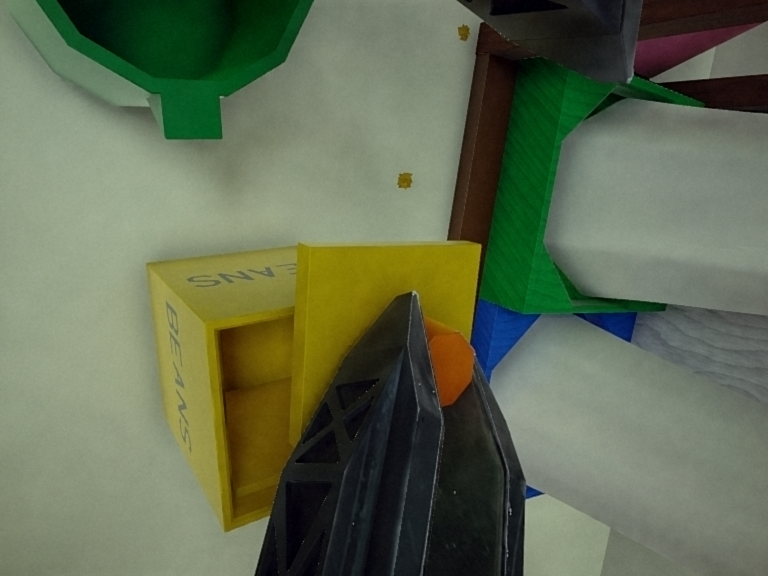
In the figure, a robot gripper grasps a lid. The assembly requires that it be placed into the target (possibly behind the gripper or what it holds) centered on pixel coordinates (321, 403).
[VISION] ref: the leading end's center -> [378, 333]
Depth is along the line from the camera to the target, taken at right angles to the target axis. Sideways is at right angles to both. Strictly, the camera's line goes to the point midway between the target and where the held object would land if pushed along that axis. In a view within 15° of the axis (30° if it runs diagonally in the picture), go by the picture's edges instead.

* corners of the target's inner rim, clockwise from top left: [215, 330], [403, 295], [402, 459], [232, 523]
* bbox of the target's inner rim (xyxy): [215, 295, 403, 523]
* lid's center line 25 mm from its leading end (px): [441, 369]
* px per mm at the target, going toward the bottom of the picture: 4.2
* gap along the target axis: 0.005 m
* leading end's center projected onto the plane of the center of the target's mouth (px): [368, 328]
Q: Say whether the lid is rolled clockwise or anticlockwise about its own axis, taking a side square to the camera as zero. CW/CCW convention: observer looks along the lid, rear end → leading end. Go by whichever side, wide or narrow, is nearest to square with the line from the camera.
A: anticlockwise
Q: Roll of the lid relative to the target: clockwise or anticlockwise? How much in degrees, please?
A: clockwise, 5 deg
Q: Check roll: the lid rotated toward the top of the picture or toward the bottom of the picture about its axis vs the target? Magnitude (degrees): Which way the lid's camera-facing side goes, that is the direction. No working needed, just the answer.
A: up, 5 deg
